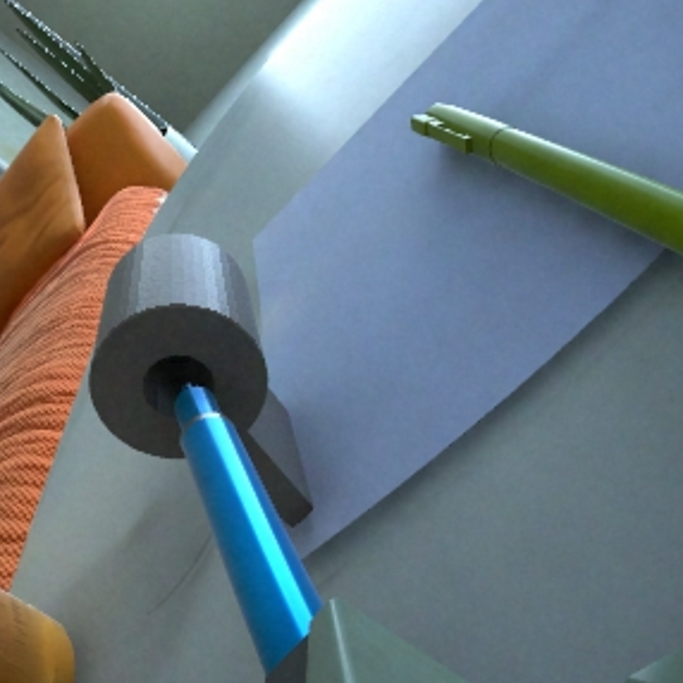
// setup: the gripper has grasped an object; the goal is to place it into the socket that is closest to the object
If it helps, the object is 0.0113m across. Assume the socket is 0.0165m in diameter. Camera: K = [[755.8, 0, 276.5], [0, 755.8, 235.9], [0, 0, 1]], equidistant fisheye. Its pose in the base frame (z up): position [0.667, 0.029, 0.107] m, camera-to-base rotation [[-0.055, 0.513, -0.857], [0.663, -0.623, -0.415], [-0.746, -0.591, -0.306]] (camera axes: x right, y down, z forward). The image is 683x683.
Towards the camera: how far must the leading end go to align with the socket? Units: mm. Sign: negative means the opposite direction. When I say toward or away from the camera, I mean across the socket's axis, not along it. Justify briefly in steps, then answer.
Leading end at (187, 386), socket at (178, 387)
Gap along the axis ≈ 0.8 mm
Pushed straight in, it lands at (187, 384)
Its miss has a component of 2.8 px nearer to the camera
Scale that way ≈ 3.82 px/mm
Offset = 2.8 / 3.82 = 0.7 mm
Final answer: -0.7

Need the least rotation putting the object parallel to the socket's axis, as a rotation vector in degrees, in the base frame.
[1, -4, -8]

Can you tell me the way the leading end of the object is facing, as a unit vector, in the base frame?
[-0.91, -0.41, 0.08]

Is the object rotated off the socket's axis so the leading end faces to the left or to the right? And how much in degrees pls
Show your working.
Leading end at (187, 386)
50 mm back along its center line: (240, 515)
If it were straight, that would be at (195, 534)
The difference has a component of 46.1 px to the right
At about 5.99 px/mm, that's 46.1 / 5.99 = 7.7 mm
Its tail end leans asin(7.7 / 50) = 9° that way, so its leading end points to the left
Final answer: 9 degrees left

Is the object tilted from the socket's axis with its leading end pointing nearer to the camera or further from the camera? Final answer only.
further

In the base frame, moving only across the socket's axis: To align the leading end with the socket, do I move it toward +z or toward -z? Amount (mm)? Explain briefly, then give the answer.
Move to the right ≈ -1.9 mm, along [-0.17, 0.62, -0.77]
Move further from the camera ≈ 0.7 mm, along [0.21, -0.74, -0.64]
z: -1.9 × -0.77 + 0.7 × -0.64 = 1.0 mm
Final answer: 1.0 mm +z

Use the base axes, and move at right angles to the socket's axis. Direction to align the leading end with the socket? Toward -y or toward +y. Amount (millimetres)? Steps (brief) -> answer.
Move to the right ≈ -1.9 mm, along [-0.17, 0.62, -0.77]
Move further from the camera ≈ 0.7 mm, along [0.21, -0.74, -0.64]
y: -1.9 × 0.62 + 0.7 × -0.74 = -1.7 mm
Final answer: 1.7 mm -y
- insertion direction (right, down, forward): [-0.13, -0.32, 0.94]
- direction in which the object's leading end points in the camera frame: [-0.28, -0.26, 0.92]
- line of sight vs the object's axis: 28 degrees
